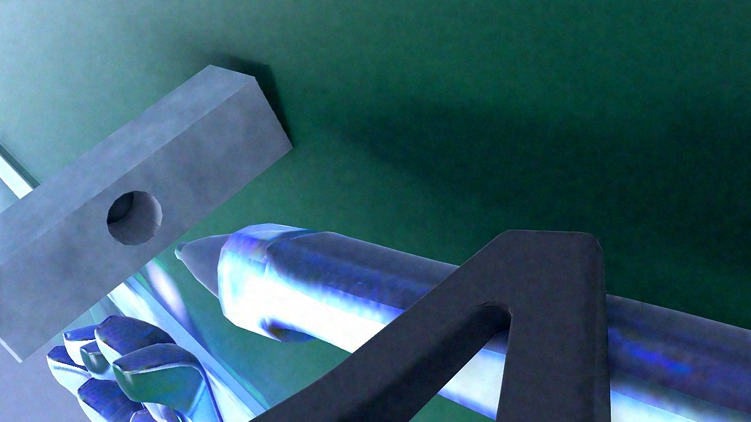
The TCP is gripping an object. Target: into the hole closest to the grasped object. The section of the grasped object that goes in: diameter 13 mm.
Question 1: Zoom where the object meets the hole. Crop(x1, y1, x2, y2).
crop(30, 110, 310, 390)
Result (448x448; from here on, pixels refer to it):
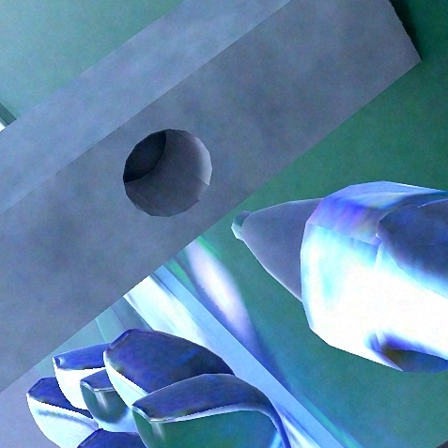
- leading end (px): (239, 223)
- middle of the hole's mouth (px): (168, 173)
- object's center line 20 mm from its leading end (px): (312, 246)
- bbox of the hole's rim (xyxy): [123, 129, 211, 216]
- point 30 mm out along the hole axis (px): (246, 228)
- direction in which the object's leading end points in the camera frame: [-0.66, -0.12, 0.74]
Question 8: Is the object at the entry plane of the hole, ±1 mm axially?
no
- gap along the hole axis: 24 mm
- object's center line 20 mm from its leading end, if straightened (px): (300, 267)
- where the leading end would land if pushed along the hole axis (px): (179, 180)
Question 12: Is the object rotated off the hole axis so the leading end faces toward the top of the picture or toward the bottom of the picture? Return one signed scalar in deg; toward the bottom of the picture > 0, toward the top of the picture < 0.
6.8
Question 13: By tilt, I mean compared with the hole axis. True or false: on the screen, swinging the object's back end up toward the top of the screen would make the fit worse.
True
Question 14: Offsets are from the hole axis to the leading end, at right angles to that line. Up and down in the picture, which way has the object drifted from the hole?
Down
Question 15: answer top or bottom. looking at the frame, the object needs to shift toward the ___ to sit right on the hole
top
